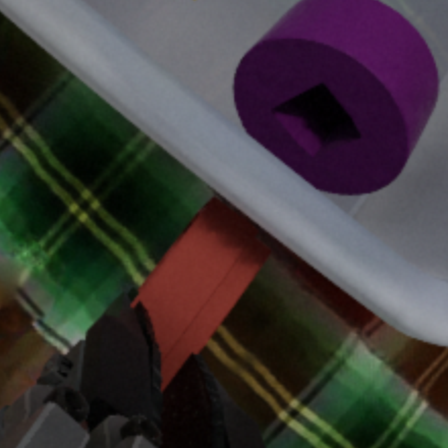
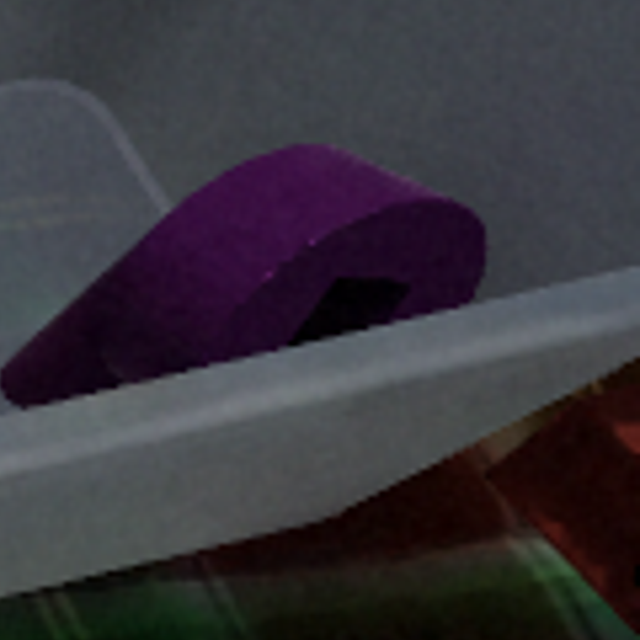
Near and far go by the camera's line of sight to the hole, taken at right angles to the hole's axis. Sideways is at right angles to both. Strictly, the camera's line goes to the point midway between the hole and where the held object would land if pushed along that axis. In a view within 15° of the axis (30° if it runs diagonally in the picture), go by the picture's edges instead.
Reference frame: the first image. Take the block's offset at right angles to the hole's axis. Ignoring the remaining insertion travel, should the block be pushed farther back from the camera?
Yes.
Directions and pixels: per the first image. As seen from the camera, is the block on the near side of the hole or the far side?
near
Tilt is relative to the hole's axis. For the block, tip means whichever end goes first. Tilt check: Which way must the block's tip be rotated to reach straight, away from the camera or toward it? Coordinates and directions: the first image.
The tip must be rotated 18.6° away from the camera.
